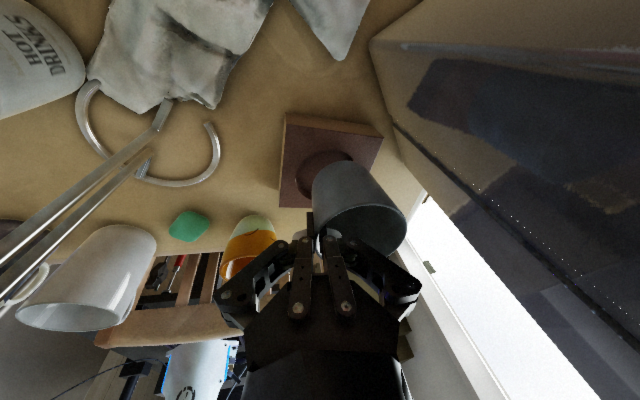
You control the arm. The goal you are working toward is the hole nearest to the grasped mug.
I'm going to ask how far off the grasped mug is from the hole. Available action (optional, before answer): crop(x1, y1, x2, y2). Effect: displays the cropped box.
crop(270, 120, 410, 260)
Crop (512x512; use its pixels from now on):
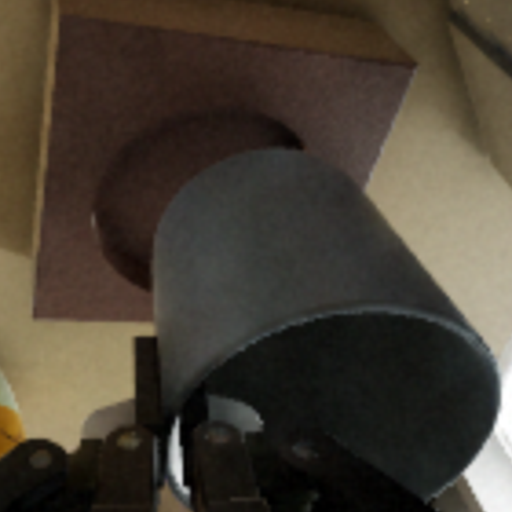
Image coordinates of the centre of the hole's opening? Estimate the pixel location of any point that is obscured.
(207, 212)
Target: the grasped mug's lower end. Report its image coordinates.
(262, 247)
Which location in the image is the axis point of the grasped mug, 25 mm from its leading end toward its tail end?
(277, 289)
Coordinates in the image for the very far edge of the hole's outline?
(239, 289)
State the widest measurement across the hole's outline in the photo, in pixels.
231
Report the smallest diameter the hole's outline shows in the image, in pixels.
186
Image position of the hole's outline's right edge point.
(316, 169)
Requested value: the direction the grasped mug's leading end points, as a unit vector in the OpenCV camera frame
[-0.11, -0.60, 0.79]
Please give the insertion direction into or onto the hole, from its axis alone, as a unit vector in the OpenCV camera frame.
[-0.17, -0.65, 0.74]
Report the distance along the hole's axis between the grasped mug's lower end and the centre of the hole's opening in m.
0.0215 m
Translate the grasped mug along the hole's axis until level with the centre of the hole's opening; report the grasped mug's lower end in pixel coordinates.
(247, 213)
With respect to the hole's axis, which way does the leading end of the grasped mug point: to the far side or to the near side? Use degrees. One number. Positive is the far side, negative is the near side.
5
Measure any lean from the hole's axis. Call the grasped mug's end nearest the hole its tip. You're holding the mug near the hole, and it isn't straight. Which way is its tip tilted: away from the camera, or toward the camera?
away
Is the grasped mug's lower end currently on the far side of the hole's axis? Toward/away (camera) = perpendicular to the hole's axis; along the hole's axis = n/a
yes
